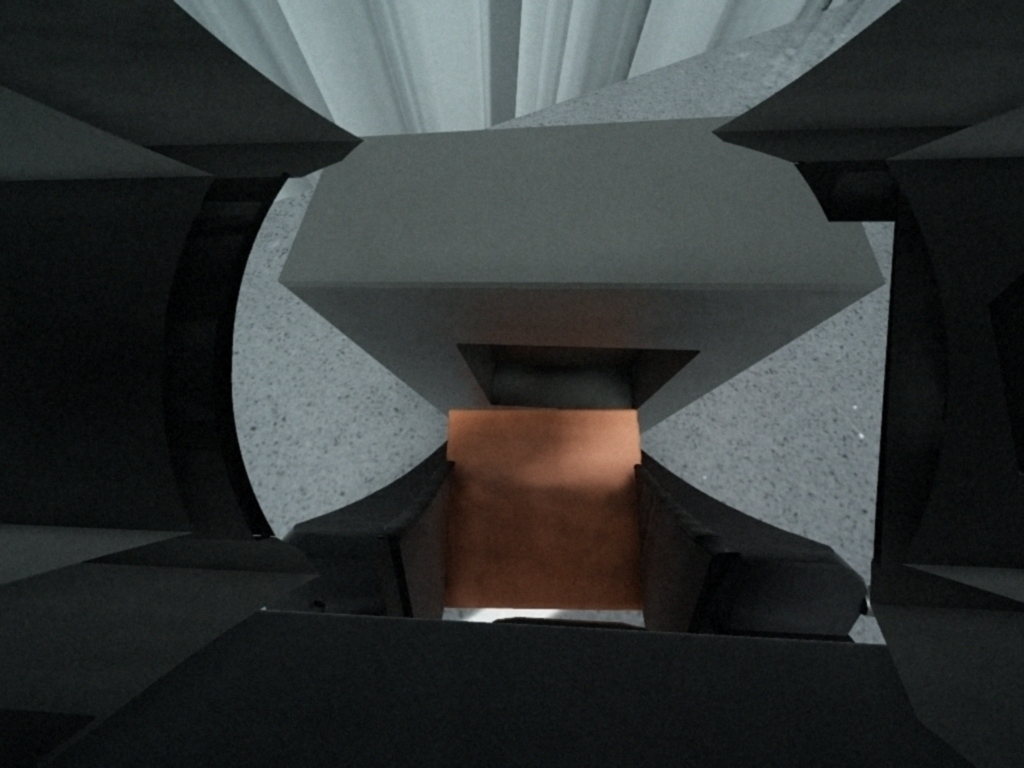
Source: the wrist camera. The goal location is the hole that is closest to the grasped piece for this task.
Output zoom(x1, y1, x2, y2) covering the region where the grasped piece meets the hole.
zoom(280, 170, 840, 730)
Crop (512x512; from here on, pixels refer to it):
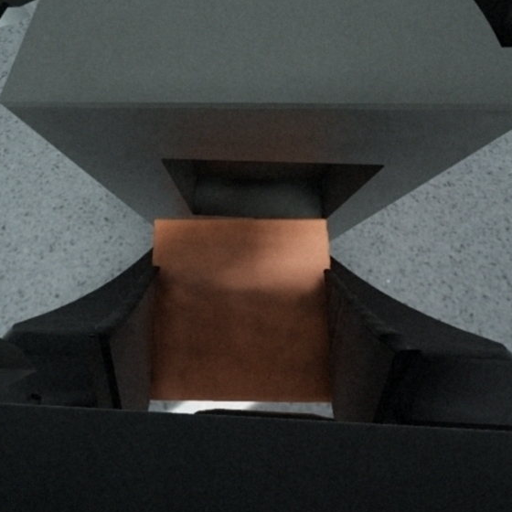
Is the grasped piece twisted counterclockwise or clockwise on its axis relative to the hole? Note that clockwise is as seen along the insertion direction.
clockwise
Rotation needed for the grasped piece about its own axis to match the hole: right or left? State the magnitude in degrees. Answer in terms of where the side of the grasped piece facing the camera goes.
4 degrees left
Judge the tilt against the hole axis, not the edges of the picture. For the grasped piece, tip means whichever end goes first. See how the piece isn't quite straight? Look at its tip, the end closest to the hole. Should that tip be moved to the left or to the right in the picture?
Right
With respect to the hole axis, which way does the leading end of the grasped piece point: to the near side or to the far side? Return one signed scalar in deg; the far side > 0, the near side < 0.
-7
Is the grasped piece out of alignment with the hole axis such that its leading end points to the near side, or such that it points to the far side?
near side
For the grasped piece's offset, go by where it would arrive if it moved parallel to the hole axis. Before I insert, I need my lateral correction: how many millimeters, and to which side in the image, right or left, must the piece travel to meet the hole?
10.2 mm, right
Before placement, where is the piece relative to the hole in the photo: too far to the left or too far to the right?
It's too far to the left.
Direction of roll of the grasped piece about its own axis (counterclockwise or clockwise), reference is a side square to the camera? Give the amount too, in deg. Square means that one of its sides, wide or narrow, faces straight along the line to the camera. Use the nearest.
3 degrees clockwise
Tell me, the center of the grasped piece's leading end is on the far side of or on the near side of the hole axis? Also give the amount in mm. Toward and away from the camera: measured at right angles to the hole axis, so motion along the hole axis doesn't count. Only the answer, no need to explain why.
21.4 mm to the far side
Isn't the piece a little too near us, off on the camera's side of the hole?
No
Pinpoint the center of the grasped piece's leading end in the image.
(235, 227)
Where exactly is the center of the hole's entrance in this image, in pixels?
(260, 197)
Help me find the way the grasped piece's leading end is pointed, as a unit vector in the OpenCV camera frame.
[0.00, -0.97, 0.22]
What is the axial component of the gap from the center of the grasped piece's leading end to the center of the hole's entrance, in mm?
7.8
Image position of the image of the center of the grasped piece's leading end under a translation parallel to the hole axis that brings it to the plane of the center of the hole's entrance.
(236, 211)
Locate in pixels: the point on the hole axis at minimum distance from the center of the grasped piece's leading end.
(260, 216)
